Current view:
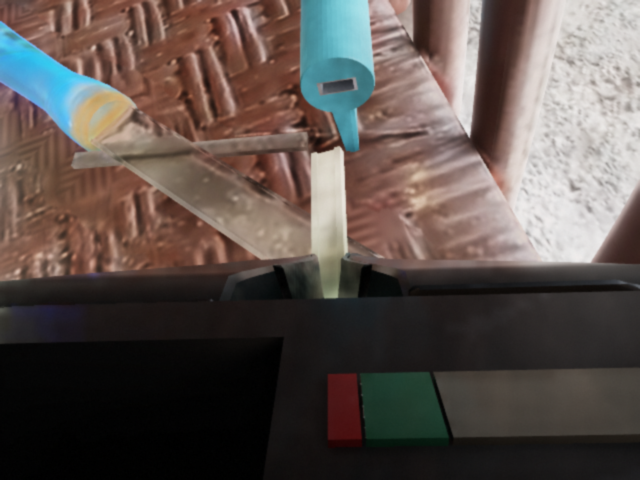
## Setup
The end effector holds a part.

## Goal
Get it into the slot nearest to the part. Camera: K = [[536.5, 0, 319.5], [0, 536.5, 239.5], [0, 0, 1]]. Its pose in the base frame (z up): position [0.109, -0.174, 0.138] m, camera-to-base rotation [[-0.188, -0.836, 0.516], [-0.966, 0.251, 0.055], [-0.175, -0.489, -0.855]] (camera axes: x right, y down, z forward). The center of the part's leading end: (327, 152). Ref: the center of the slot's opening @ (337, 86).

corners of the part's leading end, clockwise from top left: (310, 153), (339, 146), (343, 152), (315, 159)
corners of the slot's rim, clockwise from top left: (320, 83), (352, 78), (354, 89), (322, 94)
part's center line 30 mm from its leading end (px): (329, 257)
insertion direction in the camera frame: [-0.01, -0.87, 0.50]
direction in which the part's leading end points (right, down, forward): [-0.01, -0.89, 0.46]
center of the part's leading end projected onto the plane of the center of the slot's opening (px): (325, 87)
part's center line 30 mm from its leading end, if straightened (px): (329, 254)

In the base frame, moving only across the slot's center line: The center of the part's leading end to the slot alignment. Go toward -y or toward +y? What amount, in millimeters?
-y, 3.2 mm

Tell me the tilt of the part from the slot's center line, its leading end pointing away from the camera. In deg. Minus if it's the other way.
-2

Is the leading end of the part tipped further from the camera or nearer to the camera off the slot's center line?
nearer

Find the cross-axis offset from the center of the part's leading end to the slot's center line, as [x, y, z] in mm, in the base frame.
[-0.6, -3.2, -0.1]

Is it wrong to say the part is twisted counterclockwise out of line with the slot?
No

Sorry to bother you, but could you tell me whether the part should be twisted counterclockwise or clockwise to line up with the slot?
Clockwise

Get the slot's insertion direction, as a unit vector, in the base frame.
[0.98, -0.18, 0.00]

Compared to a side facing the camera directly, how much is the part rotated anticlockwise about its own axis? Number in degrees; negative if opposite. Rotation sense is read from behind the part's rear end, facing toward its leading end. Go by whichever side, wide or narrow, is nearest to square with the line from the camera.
20

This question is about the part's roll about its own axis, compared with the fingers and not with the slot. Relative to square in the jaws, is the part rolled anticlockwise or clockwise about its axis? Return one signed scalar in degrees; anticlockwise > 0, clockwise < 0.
20

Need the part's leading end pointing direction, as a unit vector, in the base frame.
[0.98, -0.18, 0.04]

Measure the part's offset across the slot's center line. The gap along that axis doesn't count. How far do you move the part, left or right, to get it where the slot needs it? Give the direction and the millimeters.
3.3 mm right
